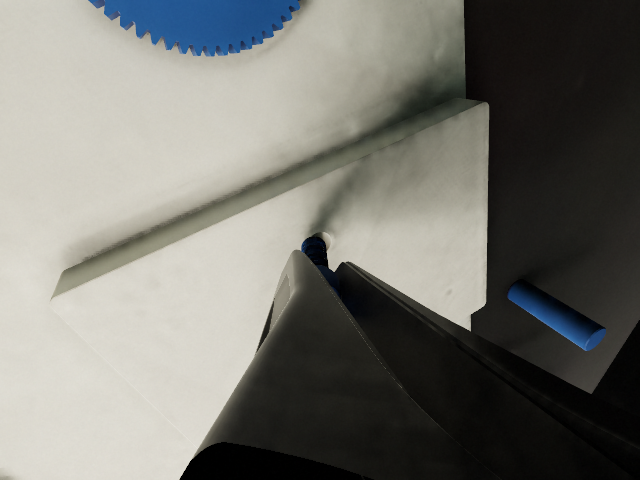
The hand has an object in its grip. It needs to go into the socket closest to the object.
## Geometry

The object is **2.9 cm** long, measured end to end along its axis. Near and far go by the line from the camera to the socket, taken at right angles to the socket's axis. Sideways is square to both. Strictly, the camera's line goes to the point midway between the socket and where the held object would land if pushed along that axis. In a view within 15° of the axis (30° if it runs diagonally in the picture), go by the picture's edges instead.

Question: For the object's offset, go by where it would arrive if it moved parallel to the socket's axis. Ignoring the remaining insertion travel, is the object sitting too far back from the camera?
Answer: No.

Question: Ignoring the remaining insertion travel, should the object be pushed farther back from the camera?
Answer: Yes.

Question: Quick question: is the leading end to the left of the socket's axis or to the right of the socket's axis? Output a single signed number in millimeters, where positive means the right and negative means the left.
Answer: -1.9

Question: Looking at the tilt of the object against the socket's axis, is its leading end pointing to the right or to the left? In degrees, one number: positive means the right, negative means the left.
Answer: 17.5

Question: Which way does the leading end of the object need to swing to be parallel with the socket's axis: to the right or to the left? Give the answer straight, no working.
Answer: Left
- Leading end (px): [313, 246]
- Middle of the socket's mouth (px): [319, 244]
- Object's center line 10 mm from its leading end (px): [314, 263]
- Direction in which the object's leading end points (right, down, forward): [-0.05, -0.48, 0.87]
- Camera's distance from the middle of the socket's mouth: 11.6 cm
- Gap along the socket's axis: 3.7 mm
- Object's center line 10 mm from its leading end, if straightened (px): [326, 261]
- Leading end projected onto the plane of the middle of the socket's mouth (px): [309, 241]
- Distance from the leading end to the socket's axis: 4.1 mm
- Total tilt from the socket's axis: 21.1 degrees
